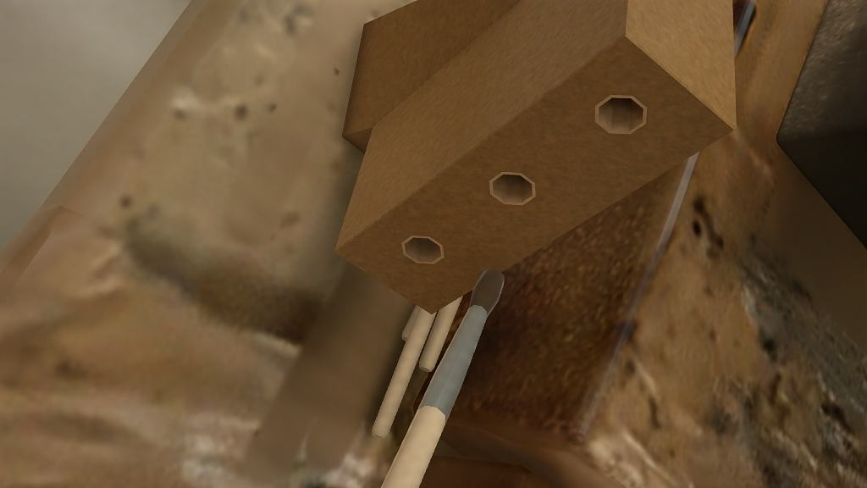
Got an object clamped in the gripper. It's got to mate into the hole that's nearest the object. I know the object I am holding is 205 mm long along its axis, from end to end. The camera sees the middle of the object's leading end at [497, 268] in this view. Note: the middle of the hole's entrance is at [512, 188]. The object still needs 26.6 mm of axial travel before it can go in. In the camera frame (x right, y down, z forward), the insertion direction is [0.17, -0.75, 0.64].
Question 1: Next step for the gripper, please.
Tilt the object's rear end 8° right and 14° away from the camera, pivoting on its leading end. Then slide it straight in.
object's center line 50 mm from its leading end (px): [436, 407]
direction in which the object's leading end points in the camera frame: [0.29, -0.53, 0.79]
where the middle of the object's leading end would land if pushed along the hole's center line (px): [511, 189]
